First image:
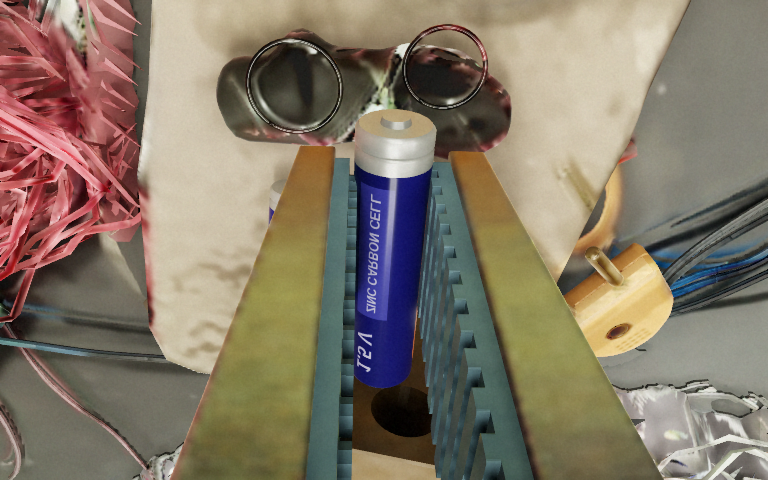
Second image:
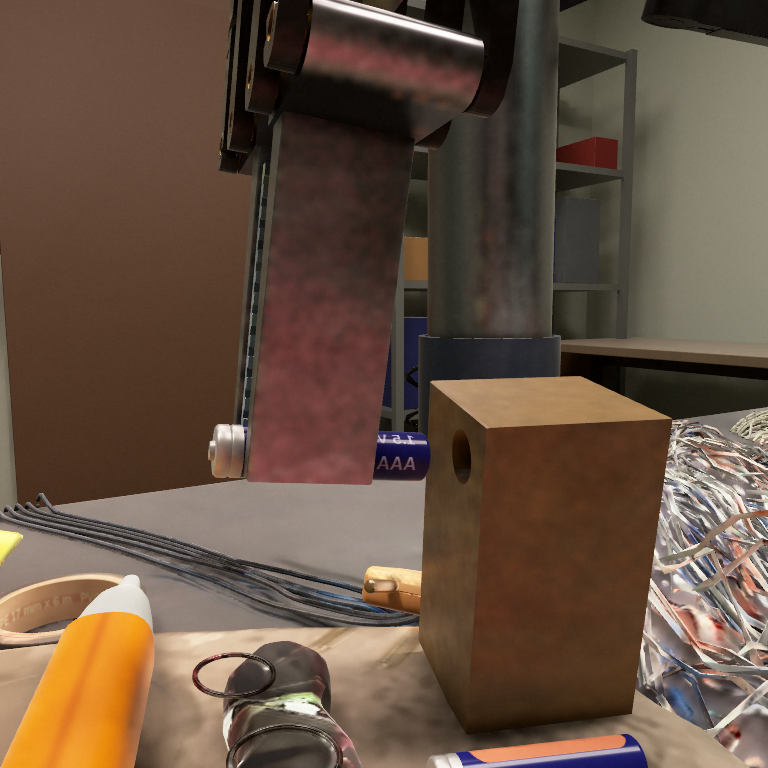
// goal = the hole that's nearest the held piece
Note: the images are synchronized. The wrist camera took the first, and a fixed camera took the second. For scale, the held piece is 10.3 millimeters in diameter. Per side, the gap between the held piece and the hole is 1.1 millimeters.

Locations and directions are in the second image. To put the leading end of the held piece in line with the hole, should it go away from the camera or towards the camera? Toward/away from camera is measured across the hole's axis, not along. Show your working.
The second image: leading end at (422, 456), hole at (461, 456)
The first image: leading end at (380, 366), hole at (405, 410)
Let g be the gap along the axis, d the offset away from the second image's camera, and s the offset downward in the second image
s ≈ -0.4 mm
In the second image it looks 8.3 mm out along the axis: 0.94 g + 0.33 d = 8.3
In the first image it looks -5.6 mm across the axis (right is positive): 0.91 d - 0.42 s = -5.6
Solving: g = 11.1 mm, d = -6.3 mm
Answer: Away
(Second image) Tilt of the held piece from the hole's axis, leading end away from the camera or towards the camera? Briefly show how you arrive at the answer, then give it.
If it were straight, the held piece would be seen about 74° from end-on
It's seen about 67° from end-on
Its rear end leans 74 - 67 = 7° towards the camera, so its leading end points away from the camera
Answer: Away
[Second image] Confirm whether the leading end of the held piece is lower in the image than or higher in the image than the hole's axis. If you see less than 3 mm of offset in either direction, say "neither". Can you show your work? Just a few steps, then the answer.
Leading end at (422, 456), hole at (461, 456)
Gap along the axis ≈ 11.0 mm
Pushed straight in, it lands at (470, 453)
Its miss has a component of 2.0 px up in the image
Scale that way ≈ 4.52 px/mm
Offset = 2.0 / 4.52 = 0.4 mm
Answer: neither
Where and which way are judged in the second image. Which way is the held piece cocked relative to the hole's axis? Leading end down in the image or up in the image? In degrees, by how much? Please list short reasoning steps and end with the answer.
Leading end at (422, 456)
30 mm back along its center line: (283, 452)
If it were straight, that would be at (281, 465)
The difference has a component of 12.1 px up in the image
At about 4.99 px/mm, that's 12.1 / 4.99 = 2.4 mm
Its rear end leans asin(2.4 / 30) = 5° that way, so its leading end points down in the image
Answer: Down, 5°
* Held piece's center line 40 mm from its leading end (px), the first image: (394, 148)
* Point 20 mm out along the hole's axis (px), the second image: (375, 461)
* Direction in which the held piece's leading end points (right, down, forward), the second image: [0.94, 0.06, 0.33]
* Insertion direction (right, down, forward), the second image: [0.97, -0.03, 0.23]
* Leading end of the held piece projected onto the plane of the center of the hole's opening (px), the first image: (372, 414)
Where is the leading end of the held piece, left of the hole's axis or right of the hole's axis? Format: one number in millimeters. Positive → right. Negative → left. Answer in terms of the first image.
-5.7
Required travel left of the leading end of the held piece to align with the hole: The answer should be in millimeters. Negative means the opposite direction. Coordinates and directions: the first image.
-5.7
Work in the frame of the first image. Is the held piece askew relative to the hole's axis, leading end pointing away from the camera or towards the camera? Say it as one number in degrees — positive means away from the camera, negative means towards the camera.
7
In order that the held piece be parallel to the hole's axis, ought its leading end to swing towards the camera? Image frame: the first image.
Yes
